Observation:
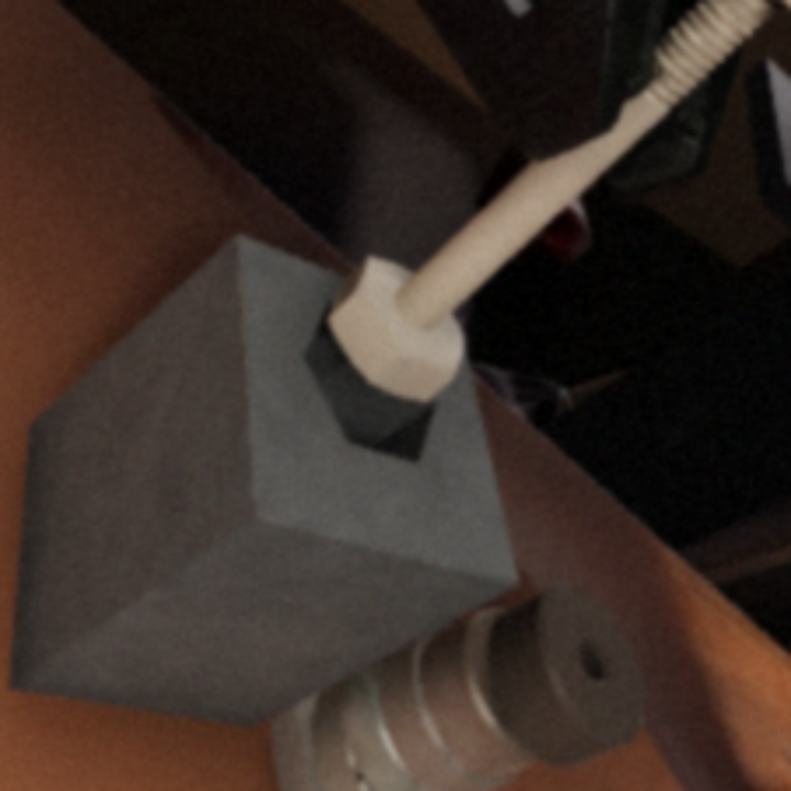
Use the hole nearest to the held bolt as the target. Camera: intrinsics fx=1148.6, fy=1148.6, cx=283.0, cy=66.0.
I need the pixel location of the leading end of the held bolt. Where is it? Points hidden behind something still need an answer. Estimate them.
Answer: [379, 343]

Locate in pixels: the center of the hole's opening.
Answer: [372, 380]

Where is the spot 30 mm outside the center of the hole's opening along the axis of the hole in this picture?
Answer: [556, 245]

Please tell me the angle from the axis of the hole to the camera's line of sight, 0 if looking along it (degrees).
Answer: 52.4°

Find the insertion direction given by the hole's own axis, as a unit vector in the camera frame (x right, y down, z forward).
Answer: [-0.60, 0.61, 0.51]

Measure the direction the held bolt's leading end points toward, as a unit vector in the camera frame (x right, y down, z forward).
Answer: [-0.59, 0.69, 0.42]

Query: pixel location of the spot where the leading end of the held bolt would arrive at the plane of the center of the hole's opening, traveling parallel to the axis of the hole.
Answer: [360, 358]

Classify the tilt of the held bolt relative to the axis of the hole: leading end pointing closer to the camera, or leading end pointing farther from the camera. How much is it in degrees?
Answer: Closer, 4.6°

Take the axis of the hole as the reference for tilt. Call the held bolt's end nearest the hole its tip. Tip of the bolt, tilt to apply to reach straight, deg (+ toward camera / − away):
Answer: -4.6°

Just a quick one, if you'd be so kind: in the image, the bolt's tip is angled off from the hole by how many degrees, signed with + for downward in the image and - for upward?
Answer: +5.4°

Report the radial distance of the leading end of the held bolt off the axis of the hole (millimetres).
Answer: 3 mm
